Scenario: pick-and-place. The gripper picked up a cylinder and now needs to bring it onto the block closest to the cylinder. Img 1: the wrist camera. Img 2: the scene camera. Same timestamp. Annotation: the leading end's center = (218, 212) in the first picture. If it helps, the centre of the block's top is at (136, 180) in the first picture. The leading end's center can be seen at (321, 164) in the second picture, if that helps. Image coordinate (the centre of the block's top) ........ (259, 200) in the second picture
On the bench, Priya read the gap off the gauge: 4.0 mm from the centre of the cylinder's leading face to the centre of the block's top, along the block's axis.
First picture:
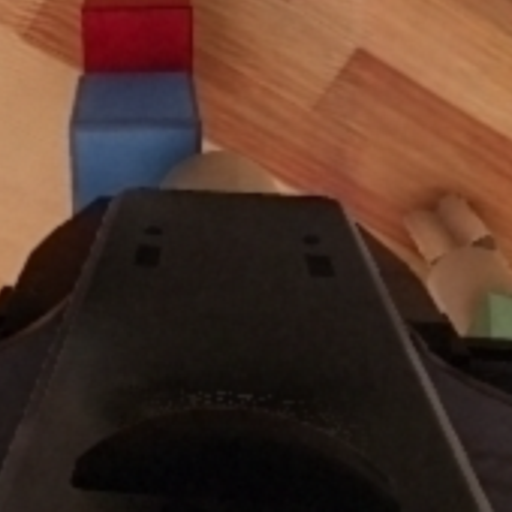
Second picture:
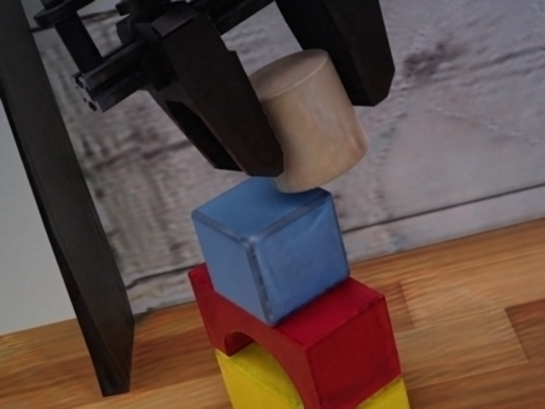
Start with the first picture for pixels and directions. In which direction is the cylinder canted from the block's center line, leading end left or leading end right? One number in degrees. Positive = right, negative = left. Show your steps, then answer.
Leading end at (218, 212)
10 mm back along its center line: (218, 232)
If it were straight, that would be at (224, 240)
The difference has a component of 4.5 px left
At about 4.68 px/mm, that's 4.5 / 4.68 = 1.0 mm
Its tail end leans asin(1.0 / 10) = 6° that way, so its leading end points right
Answer: 6
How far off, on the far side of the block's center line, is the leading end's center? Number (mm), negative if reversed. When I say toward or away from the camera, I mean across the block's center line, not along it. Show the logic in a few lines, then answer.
The first picture: leading end at (218, 212), block at (136, 180)
The second picture: leading end at (321, 164), block at (259, 200)
Let g be the gap along the axis, d the offset away from the first picture's camera, and s the offset to the right in the first picture
s ≈ 17.9 mm
In the first picture it looks 7.2 mm out along the axis: 0.54 g + 0.84 d - 0.09 s = 7.2
In the second picture it looks 5.1 mm out along the axis: 0.87 g - 0.41 d + 0.27 s = 5.1
Solving: g = 4.0 mm, d = 7.9 mm
Answer: 7.9
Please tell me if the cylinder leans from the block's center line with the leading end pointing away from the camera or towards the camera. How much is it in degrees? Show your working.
If it were straight, the cylinder would be seen about 36° from end-on
It's seen about 23° from end-on
Its tail end leans 36 - 23 = 13° towards the camera, so its leading end points away from the camera
Answer: away, 13°
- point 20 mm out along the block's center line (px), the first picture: (136, 236)
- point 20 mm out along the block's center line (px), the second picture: (242, 138)
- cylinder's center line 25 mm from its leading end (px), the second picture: (283, 87)
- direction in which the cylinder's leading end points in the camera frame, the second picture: [0.42, 0.82, 0.38]
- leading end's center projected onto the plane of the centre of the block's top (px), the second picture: (324, 176)
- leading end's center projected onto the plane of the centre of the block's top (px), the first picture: (216, 201)
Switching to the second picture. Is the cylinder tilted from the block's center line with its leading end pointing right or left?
right
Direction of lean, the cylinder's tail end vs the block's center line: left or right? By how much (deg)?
left, 11°
